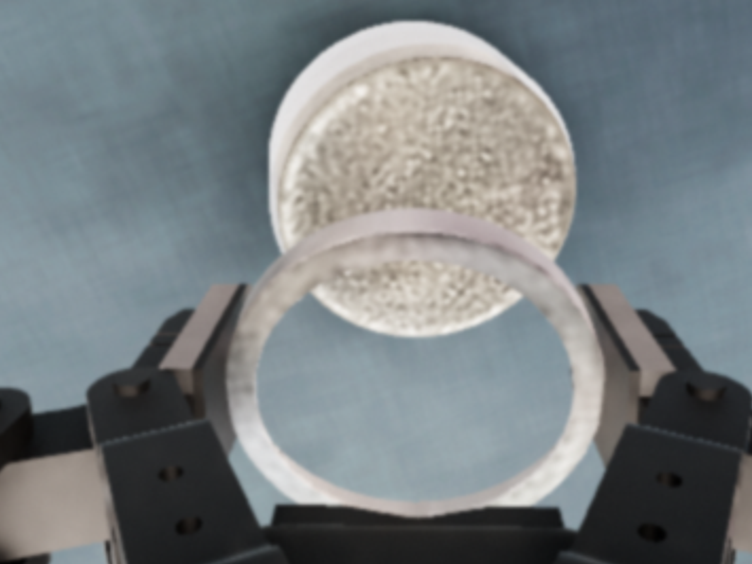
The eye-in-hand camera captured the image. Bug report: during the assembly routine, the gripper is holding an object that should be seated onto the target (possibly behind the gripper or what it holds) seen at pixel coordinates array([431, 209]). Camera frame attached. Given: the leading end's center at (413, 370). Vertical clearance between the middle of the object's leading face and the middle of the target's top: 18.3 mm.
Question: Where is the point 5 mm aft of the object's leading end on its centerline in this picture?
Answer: (413, 388)
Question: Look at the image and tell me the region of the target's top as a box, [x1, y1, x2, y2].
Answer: [280, 60, 578, 339]
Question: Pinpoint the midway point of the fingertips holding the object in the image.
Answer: (412, 334)
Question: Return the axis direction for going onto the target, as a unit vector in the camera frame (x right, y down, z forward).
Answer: [-0.13, -0.37, 0.92]
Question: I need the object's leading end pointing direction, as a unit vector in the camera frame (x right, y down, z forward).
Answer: [0.03, -0.41, 0.91]
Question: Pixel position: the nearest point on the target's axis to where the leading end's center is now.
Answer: (452, 254)
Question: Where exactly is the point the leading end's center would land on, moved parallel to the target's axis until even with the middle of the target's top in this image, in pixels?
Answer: (397, 315)
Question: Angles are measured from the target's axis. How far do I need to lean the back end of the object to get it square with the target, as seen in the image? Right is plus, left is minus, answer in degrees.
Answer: 9°
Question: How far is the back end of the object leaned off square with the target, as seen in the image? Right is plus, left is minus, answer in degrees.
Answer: -9°
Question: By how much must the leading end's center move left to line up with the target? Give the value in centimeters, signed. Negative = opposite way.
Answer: -1.29
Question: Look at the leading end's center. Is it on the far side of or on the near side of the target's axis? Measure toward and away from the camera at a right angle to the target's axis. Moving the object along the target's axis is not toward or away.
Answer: far side
